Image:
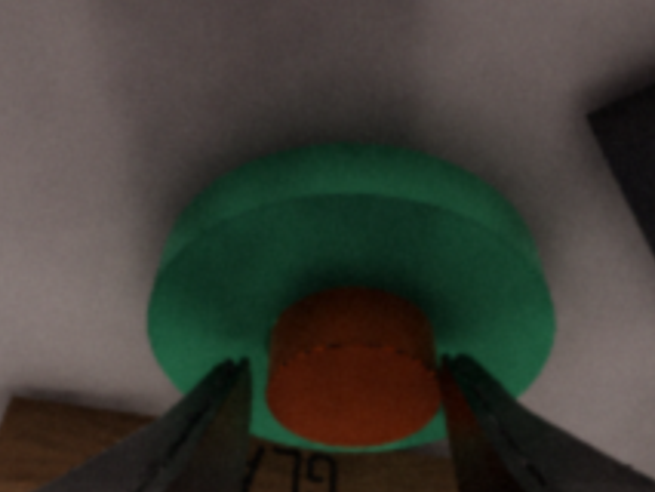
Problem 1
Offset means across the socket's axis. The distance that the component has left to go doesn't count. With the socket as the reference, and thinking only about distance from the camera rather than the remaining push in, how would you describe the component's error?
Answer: Closer to the camera than the target
